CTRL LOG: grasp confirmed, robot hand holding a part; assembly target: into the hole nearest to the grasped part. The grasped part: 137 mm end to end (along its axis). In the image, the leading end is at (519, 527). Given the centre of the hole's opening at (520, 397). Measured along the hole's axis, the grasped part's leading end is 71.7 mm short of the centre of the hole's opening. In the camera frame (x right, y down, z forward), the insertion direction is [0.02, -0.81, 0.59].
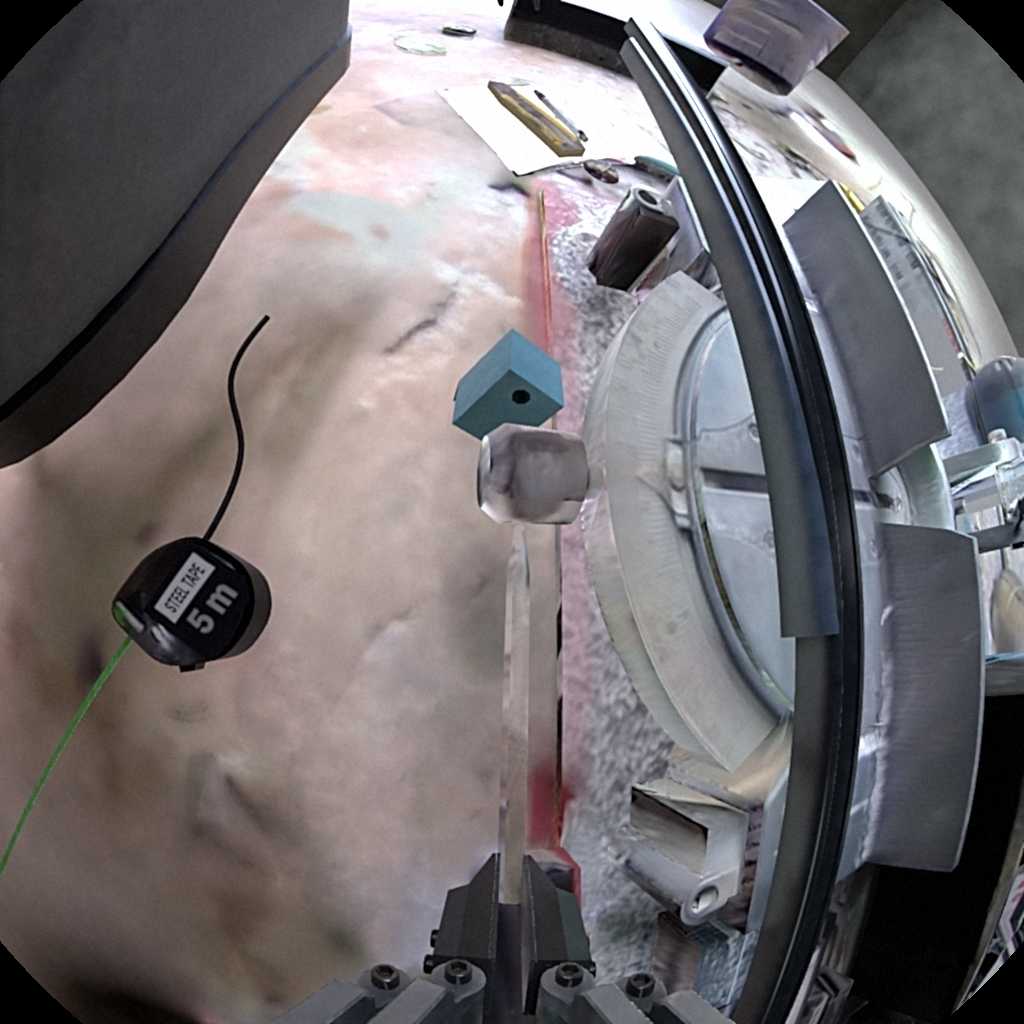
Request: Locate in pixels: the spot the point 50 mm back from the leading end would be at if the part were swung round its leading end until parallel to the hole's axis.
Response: (518, 648)

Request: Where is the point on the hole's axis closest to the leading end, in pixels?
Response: (519, 517)

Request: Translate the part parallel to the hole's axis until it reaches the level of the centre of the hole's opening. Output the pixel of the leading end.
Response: (520, 407)

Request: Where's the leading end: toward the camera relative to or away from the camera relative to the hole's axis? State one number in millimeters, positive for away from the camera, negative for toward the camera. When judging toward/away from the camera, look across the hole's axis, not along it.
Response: 6.5

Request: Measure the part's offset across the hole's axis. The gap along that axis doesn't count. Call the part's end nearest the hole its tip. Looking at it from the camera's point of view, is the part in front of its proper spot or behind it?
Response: behind

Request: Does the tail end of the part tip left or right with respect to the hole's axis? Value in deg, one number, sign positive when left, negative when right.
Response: 0

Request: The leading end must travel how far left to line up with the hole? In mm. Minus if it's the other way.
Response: -0.1

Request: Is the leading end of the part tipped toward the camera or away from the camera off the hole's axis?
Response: Toward

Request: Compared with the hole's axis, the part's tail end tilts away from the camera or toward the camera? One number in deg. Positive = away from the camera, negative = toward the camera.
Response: 3

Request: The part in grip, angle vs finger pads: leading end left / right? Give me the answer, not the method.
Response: Left
